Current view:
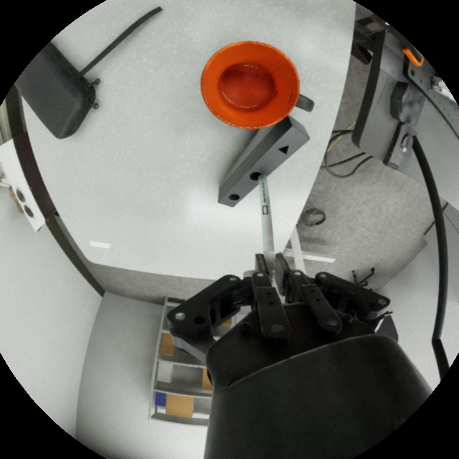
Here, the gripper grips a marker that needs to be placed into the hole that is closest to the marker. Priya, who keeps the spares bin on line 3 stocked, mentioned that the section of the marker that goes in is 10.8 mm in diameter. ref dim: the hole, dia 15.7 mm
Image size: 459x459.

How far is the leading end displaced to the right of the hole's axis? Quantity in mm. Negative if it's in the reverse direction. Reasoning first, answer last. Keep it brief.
Leading end at (262, 177), hole at (255, 176)
Gap along the axis ≈ 4.9 mm
Pushed straight in, it lands at (262, 174)
Its miss has a component of 6.4 px to the right
Scale that way ≈ 0.8 px/mm
Offset = 6.4 / 0.8 = 8.0 mm
Final answer: 8.0
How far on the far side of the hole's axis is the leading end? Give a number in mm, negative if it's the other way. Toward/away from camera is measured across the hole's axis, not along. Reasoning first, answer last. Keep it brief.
Leading end at (262, 177), hole at (255, 176)
Gap along the axis ≈ 4.9 mm
Pushed straight in, it lands at (262, 174)
Its miss has a component of 1.5 px nearer to the camera
Scale that way ≈ 0.54 px/mm
Offset = 1.5 / 0.54 = 2.8 mm
Final answer: -2.8
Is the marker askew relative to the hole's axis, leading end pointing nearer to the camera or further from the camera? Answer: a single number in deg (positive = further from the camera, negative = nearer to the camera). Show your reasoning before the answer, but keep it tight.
If it were straight, the marker would be seen about 48° from end-on
It's seen about 44° from end-on
Its tail end leans 48 - 44 = 4° nearer to the camera, so its leading end points further from the camera
Final answer: 4
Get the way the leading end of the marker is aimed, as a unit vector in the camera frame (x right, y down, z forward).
[0.04, -0.87, 0.49]
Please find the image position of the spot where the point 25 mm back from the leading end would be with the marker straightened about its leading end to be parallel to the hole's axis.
(264, 193)
